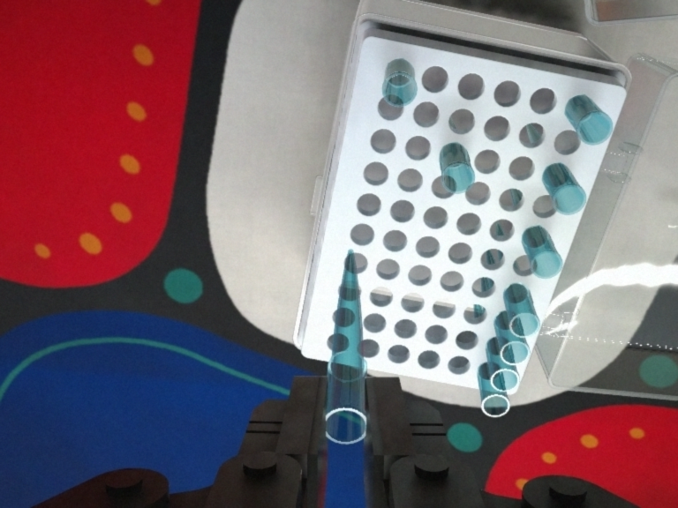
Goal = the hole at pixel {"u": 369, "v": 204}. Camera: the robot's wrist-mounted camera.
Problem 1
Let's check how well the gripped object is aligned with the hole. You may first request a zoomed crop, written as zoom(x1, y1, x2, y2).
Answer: zoom(270, 180, 420, 330)
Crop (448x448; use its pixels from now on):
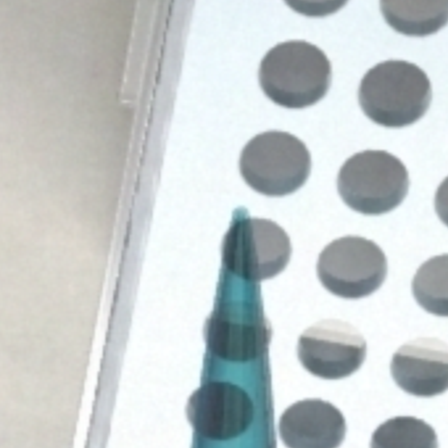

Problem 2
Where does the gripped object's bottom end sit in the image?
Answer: [241, 213]

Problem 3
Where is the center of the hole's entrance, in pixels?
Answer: [295, 74]

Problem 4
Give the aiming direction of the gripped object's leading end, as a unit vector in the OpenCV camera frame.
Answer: [0.03, -0.47, 0.88]

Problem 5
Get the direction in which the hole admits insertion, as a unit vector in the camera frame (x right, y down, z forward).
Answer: [0.05, -0.46, 0.89]

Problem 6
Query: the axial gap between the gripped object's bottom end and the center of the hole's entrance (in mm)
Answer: 32.3

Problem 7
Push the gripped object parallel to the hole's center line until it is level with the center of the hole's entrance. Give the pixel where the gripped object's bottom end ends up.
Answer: [252, 70]

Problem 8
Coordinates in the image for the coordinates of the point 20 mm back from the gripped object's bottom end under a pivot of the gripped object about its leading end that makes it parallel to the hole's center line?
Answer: [231, 323]

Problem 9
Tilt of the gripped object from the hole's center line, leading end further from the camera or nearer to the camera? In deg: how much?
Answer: 1° nearer

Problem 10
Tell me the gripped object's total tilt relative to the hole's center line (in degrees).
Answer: 2
